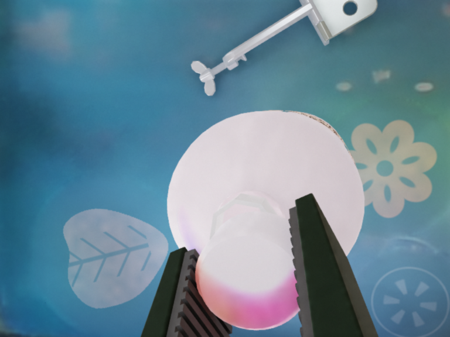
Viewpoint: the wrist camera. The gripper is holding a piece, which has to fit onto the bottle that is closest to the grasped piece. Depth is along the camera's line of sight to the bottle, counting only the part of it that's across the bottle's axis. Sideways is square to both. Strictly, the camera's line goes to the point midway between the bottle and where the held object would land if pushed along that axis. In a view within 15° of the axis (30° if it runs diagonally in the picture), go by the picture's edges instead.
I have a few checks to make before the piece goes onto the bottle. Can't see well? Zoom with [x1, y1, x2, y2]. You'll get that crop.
[190, 157, 370, 337]
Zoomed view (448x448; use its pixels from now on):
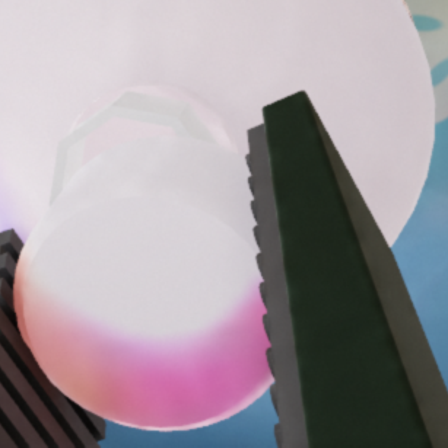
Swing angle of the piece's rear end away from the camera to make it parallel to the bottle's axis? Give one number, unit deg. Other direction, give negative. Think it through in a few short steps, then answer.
If it were straight, the piece would be seen about 18° from end-on
It's seen about 22° from end-on
Its rear end leans 22 - 18 = 4° further from the camera, so its leading end points nearer to the camera
=> -4
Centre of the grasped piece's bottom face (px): (172, 253)
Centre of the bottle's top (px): (132, 189)
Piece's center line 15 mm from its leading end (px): (150, 308)
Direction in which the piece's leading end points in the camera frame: [0.21, -0.18, 0.96]
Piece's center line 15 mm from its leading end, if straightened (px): (152, 297)
